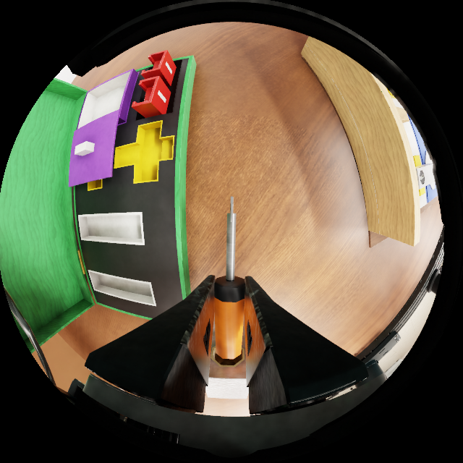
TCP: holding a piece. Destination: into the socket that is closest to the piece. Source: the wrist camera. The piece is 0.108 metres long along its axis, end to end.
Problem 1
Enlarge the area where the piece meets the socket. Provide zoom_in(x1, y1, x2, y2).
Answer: zoom_in(170, 280, 280, 390)
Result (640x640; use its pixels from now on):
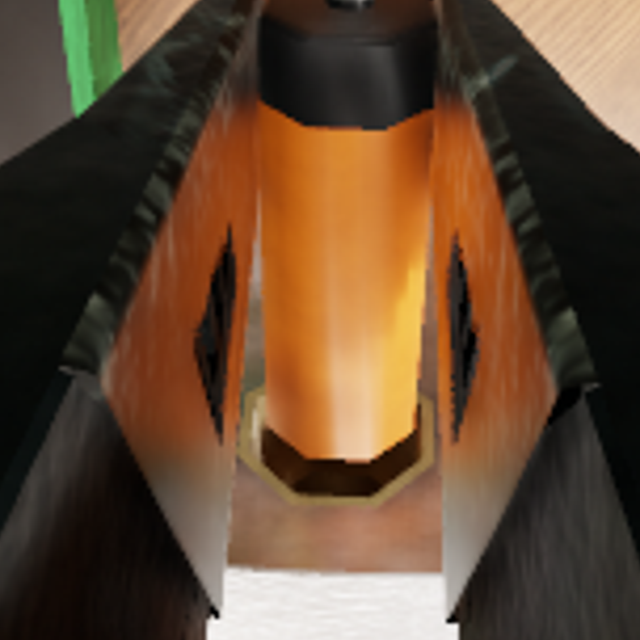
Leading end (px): [341, 415]
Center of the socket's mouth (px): [337, 429]
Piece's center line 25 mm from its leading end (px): [344, 273]
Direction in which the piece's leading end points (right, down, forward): [-0.02, 1.00, 0.07]
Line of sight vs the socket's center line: 34°
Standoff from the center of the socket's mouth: 2.4 mm
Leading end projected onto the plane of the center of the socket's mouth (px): [340, 424]
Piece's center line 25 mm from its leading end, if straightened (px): [341, 293]
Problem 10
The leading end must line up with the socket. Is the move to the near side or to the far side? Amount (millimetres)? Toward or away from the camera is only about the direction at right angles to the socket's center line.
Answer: Near side, 0.9 mm
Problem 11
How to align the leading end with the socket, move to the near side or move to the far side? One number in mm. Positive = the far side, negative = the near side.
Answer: -0.9
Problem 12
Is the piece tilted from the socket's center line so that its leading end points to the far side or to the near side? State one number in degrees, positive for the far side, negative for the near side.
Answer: -8
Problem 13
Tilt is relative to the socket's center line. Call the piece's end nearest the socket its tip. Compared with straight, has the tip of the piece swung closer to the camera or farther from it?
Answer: closer
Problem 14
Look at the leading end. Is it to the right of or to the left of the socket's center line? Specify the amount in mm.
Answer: Right, 0.5 mm
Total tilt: 8°
